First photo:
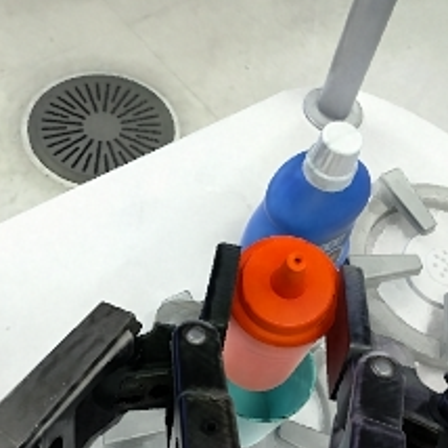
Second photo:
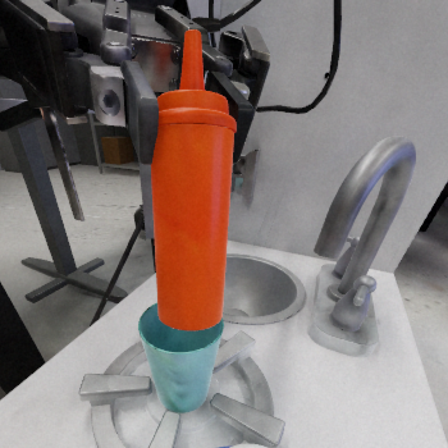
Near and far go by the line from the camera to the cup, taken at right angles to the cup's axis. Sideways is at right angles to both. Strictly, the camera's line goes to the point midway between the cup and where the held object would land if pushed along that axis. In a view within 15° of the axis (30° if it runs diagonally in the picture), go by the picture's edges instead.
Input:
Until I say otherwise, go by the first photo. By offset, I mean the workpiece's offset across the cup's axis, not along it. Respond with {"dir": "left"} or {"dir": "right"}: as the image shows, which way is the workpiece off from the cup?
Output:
{"dir": "left"}
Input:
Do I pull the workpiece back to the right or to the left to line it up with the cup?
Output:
right
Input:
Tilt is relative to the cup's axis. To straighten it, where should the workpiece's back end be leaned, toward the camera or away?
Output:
It should be leaned away from the camera.
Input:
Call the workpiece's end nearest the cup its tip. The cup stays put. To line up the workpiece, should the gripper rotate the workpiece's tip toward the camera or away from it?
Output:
Rotate the tip 12° toward the camera.
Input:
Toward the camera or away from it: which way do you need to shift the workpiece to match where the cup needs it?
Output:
Toward
